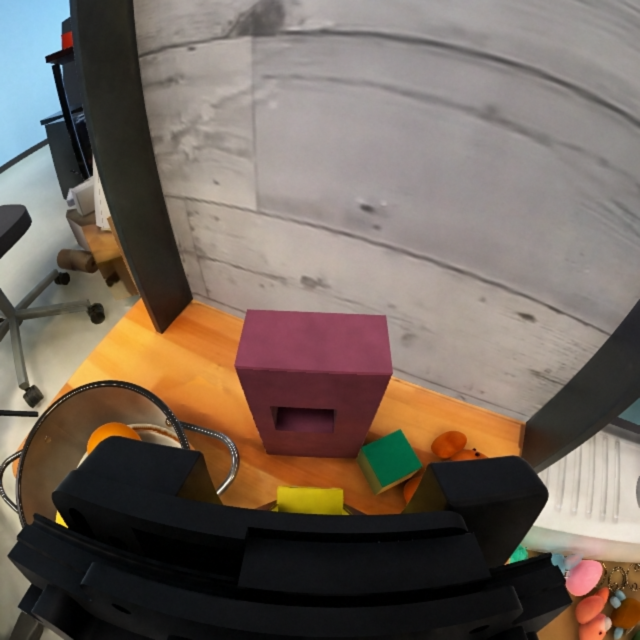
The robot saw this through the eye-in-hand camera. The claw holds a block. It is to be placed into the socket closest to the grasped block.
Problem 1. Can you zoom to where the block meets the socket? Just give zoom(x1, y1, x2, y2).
zoom(210, 350, 390, 530)
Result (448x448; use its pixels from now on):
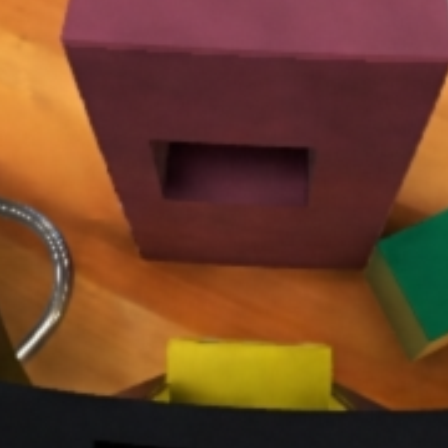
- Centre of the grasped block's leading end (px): (252, 342)
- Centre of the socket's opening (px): (234, 176)
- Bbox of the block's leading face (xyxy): [167, 335, 333, 347]
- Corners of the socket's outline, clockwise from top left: (148, 139), (317, 148), (307, 207), (163, 199)
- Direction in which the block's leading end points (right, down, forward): [0.04, -0.88, 0.46]
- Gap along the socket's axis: 34.7 mm
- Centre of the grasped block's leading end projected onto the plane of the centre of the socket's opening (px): (260, 182)
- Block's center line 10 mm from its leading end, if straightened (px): (250, 391)

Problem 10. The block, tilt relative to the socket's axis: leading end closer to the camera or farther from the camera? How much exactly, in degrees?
Closer, 12.9 deg

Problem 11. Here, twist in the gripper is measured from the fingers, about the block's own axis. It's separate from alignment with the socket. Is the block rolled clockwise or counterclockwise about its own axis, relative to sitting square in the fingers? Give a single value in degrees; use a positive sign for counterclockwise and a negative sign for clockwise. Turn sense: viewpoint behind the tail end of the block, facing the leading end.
2.1

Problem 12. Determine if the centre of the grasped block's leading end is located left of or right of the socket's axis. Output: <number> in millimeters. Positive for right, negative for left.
5.5

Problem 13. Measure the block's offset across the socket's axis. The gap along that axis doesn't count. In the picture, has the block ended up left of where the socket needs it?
No
